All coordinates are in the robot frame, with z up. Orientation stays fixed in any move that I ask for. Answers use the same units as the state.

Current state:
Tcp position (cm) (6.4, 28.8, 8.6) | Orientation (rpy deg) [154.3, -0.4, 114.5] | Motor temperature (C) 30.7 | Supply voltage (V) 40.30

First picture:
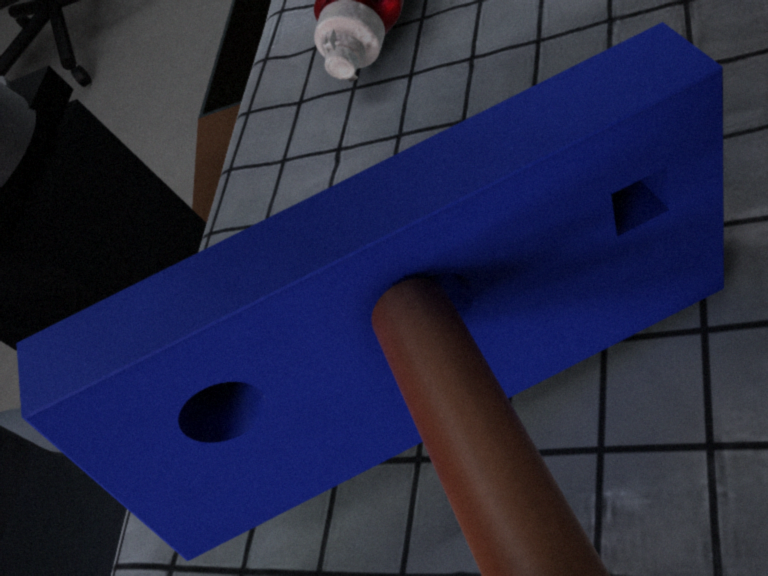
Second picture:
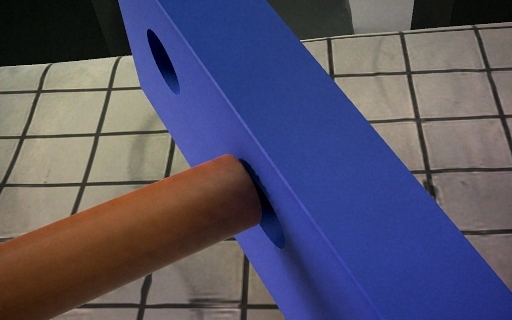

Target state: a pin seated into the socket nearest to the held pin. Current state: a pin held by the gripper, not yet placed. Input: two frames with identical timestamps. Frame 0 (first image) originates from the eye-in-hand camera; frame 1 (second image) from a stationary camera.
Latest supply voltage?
40.30 V
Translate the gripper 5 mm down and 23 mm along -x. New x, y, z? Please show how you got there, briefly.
Now at (6.4, 28.8, 8.6)
Move by (-2.3, 0.0, -0.5)
x: 6.4 - 2.3 = 4.1
y: 28.8 + 0.0 = 28.8
z: 8.6 - 0.5 = 8.1
Final answer: (4.1, 28.8, 8.1)
